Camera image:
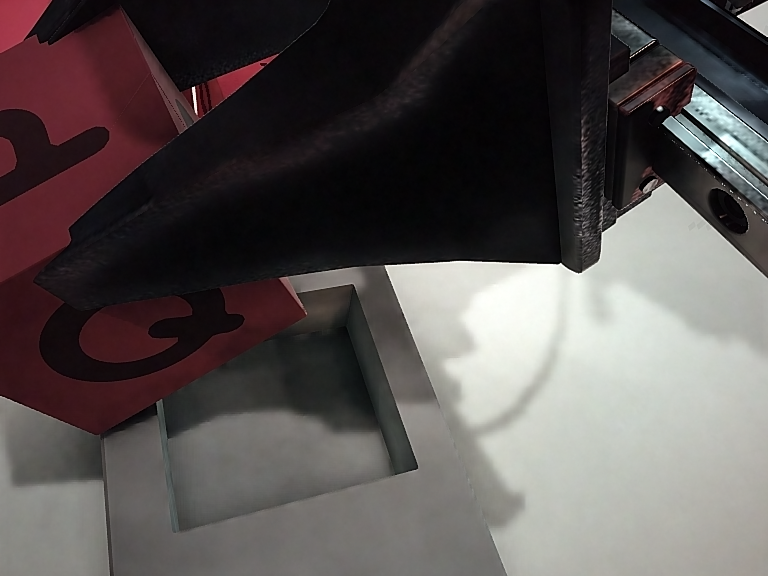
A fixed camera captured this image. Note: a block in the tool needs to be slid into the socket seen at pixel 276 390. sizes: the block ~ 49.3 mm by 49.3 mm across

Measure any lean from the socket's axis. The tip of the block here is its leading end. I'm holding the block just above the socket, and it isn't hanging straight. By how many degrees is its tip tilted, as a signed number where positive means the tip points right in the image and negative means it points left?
22°
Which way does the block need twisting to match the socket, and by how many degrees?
Clockwise, 9°
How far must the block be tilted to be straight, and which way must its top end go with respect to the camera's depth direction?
5 degrees, top end away from the camera
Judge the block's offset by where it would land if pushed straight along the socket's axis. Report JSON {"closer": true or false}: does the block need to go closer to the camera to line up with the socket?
{"closer": true}
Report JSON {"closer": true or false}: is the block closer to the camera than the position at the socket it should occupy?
{"closer": false}
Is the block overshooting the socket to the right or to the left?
left
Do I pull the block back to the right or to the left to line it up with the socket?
right
